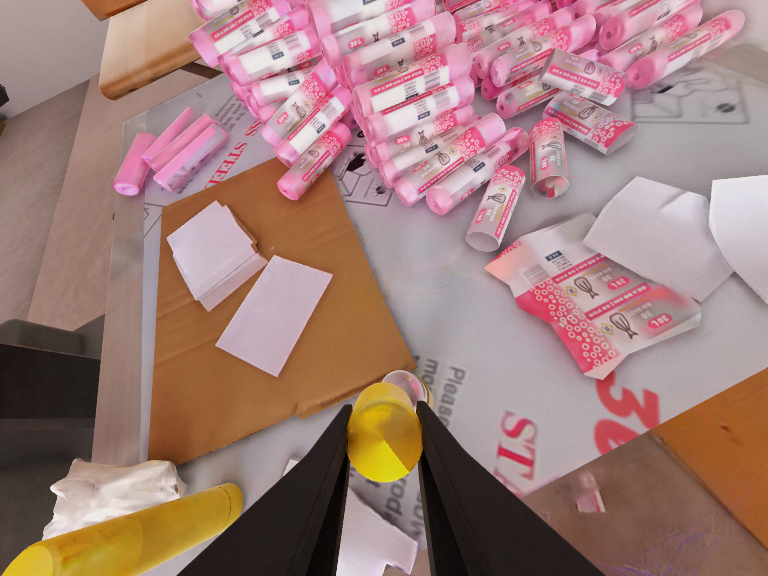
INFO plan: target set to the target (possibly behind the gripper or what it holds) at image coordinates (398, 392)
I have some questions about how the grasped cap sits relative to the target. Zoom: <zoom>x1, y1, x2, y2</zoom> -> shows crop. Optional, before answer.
<zoom>330, 330, 480, 480</zoom>
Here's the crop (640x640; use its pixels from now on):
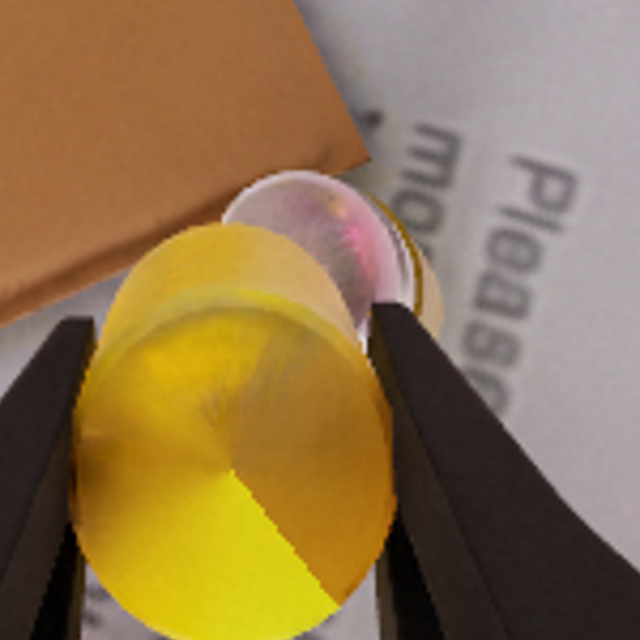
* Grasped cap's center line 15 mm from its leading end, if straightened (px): (194, 354)
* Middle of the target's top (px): (293, 264)
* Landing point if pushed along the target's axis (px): (238, 356)

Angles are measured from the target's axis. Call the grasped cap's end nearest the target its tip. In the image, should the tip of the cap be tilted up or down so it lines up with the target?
down

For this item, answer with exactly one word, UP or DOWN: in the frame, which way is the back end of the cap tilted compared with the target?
DOWN
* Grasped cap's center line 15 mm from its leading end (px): (230, 407)
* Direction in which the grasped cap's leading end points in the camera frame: [-0.01, 0.16, 0.99]

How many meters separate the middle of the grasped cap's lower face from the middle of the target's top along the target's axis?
Can't tell exactly when looking along the axis: about 0.0000 to 0.0070 m. A look from the side would help.

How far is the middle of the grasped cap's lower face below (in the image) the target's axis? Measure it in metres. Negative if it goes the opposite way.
0.0089
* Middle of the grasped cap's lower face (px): (228, 356)

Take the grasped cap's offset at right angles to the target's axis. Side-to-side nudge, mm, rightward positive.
6.0 mm

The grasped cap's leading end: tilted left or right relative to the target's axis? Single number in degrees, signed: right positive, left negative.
-12.0
